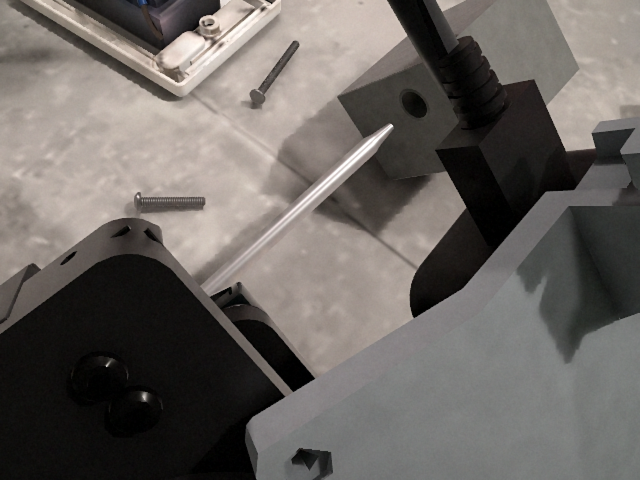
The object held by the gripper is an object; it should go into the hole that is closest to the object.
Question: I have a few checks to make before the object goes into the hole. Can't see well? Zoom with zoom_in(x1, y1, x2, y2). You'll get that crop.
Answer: zoom_in(310, 40, 450, 180)
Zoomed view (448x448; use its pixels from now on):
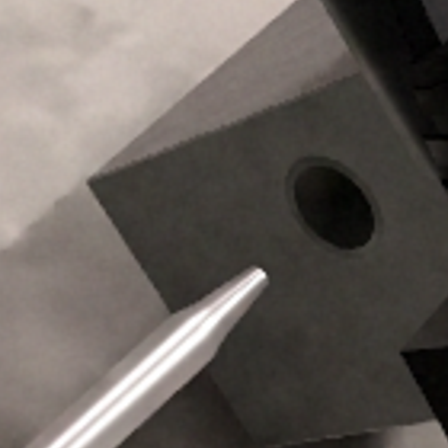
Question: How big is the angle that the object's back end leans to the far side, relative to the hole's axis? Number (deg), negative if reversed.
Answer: +8
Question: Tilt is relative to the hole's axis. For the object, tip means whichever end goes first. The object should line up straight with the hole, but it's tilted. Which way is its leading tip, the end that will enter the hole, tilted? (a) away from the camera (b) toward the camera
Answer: b
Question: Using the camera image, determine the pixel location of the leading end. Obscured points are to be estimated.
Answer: [258, 276]
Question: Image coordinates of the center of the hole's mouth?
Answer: [333, 207]
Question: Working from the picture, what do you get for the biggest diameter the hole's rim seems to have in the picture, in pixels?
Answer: 98 px
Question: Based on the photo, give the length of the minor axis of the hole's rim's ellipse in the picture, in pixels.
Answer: 63 px
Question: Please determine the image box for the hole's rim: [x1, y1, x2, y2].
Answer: [294, 165, 374, 249]
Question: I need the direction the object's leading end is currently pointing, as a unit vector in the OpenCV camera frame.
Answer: [0.70, -0.66, 0.27]
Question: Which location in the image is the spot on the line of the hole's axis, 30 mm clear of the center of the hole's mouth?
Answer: [148, 383]
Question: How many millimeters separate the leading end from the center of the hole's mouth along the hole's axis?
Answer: 12.4 mm
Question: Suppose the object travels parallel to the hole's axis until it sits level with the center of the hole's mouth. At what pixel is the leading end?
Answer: [332, 206]
